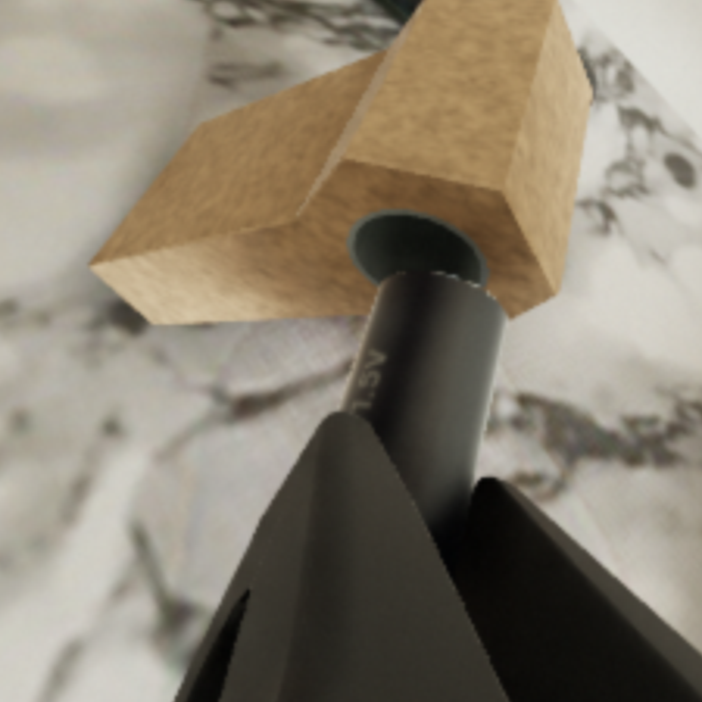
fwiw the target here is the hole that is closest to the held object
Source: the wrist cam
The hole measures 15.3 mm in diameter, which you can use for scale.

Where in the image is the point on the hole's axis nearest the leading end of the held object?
(401, 299)

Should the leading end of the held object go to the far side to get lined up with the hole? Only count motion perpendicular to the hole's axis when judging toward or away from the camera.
Yes

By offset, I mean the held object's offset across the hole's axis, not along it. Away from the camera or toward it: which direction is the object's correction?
Away from the camera.

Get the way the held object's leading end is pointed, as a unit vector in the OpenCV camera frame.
[0.31, -0.81, 0.50]

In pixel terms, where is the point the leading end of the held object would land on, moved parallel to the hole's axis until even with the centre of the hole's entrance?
(454, 263)

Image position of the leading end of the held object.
(442, 303)

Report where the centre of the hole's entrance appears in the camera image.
(415, 261)

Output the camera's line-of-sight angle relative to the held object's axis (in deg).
63 deg

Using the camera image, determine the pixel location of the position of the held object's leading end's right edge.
(506, 323)

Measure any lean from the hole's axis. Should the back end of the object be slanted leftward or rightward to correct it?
It should be slanted leftward.

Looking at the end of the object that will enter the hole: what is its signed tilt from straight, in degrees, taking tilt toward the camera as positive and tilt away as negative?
8°

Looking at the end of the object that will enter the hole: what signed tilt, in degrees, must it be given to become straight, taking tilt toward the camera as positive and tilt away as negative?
-8°

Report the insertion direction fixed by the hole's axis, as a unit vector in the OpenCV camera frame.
[0.33, -0.72, 0.61]

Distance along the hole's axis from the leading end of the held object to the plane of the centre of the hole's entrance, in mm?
5.6 mm

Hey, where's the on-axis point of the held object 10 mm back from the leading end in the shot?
(419, 390)
